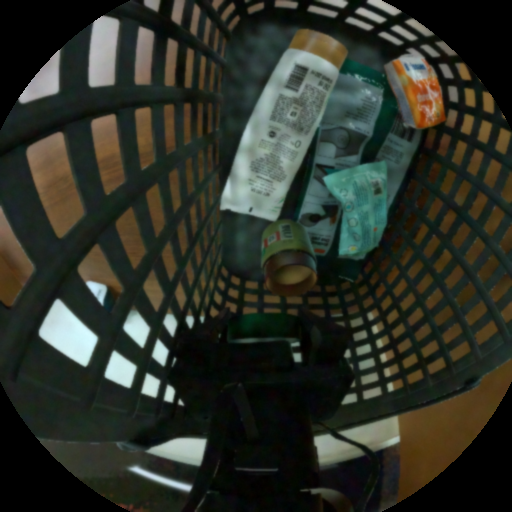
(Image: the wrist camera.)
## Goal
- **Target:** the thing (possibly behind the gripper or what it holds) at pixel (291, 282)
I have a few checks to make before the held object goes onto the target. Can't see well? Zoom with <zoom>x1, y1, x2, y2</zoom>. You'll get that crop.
<zoom>160, 210, 340, 390</zoom>
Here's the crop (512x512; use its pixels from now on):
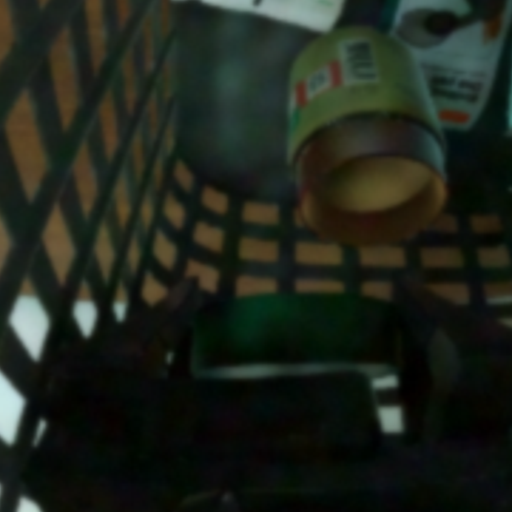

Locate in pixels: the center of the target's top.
(374, 205)

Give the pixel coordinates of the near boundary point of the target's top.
(374, 152)

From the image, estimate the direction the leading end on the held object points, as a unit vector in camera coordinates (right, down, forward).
[-0.01, -0.85, 0.53]

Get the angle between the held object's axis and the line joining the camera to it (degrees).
77

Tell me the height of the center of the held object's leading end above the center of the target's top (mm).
49.4

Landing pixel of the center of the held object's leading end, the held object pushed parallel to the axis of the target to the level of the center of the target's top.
(294, 201)

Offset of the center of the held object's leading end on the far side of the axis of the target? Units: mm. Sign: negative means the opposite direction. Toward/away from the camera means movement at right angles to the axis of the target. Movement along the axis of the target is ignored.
-6.6

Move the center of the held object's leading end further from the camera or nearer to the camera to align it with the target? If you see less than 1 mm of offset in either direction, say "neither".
Further

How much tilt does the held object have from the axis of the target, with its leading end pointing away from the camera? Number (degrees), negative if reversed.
-15

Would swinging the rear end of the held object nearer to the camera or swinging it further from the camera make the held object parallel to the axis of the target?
Nearer
